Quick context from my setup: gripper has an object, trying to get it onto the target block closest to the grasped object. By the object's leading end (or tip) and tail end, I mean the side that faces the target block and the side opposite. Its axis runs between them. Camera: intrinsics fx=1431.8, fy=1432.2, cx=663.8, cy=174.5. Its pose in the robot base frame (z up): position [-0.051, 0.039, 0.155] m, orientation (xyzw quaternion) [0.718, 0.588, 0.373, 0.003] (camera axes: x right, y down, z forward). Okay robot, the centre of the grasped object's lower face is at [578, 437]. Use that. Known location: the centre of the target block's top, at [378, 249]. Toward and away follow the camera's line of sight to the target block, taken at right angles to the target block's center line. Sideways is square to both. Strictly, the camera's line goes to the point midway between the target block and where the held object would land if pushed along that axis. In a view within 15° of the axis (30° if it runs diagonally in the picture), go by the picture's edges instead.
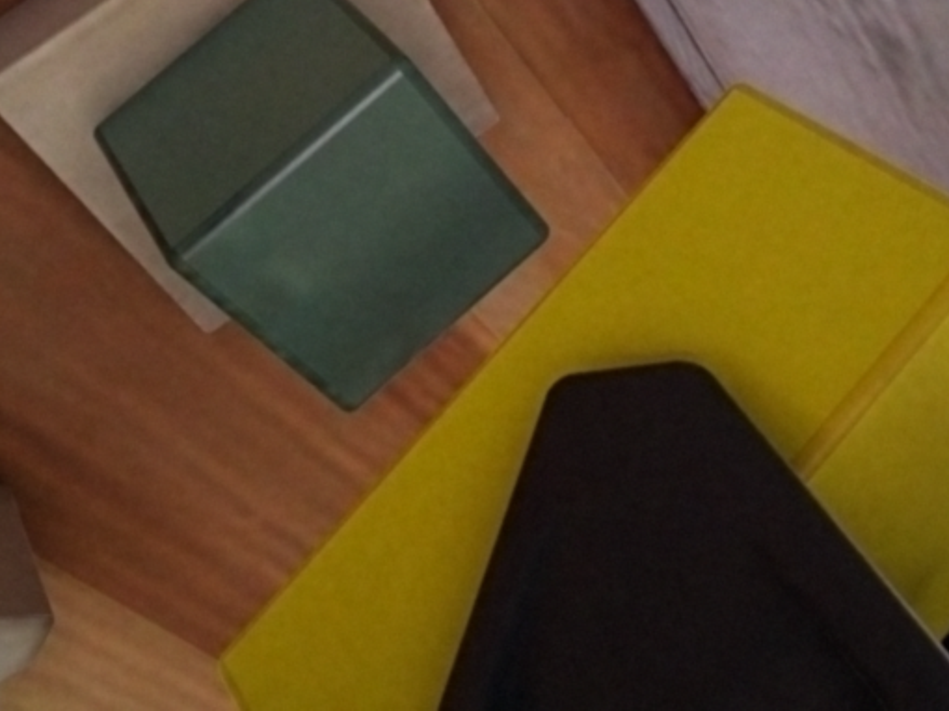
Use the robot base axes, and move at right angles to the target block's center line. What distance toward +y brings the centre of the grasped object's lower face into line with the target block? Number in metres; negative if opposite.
-0.0043

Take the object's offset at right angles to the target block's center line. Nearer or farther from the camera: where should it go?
nearer

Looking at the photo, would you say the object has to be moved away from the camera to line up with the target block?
No

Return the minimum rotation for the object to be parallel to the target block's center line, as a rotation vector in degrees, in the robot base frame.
[3, 3, 0]

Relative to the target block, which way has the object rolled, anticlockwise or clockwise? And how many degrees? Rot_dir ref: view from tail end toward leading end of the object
4.3° anticlockwise

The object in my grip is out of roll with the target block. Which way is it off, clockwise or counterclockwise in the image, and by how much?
Counterclockwise, by 4.3°.

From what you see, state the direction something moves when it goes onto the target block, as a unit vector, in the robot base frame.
[0.00, 0.00, -1.00]

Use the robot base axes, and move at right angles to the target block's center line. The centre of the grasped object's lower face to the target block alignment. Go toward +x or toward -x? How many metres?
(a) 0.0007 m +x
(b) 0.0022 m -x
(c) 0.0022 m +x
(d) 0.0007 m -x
b

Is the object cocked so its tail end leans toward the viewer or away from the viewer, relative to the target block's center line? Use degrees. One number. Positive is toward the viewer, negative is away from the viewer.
1.2

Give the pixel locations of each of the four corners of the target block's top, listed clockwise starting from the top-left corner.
[160, 265], [409, 51], [561, 236], [351, 426]

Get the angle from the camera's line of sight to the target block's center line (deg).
38.0

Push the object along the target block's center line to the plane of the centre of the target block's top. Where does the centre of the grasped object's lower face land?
[421, 252]
